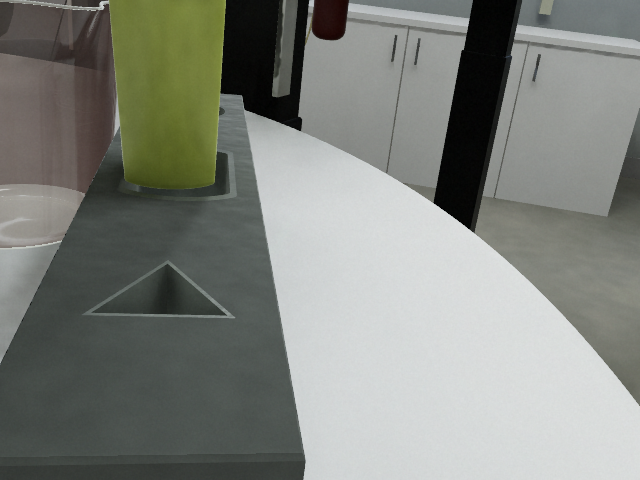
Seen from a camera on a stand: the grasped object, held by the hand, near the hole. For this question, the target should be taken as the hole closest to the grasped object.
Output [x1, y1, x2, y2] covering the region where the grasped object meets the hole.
[30, 0, 370, 340]
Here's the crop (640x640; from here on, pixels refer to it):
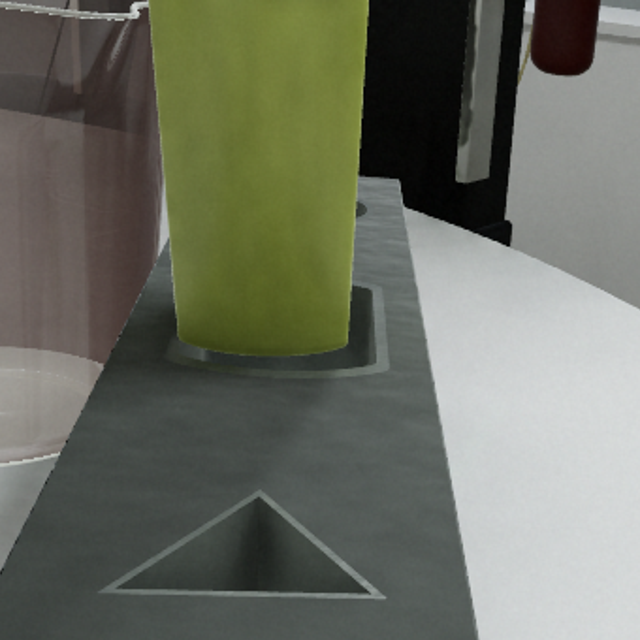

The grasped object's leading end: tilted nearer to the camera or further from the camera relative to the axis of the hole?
further

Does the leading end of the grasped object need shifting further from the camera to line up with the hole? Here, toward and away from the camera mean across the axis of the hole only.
yes

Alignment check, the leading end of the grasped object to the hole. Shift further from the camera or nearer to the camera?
further

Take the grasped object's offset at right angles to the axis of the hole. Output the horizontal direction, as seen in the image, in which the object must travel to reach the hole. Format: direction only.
right

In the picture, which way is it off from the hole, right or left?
left

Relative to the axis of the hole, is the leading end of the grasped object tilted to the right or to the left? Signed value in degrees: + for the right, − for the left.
1

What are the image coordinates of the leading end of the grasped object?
[268, 316]

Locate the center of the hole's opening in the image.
[284, 318]

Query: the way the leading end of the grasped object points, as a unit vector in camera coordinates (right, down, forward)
[-0.09, 0.90, 0.43]

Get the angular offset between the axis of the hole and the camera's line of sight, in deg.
72°

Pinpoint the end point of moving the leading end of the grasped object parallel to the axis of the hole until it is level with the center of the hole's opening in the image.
[268, 324]
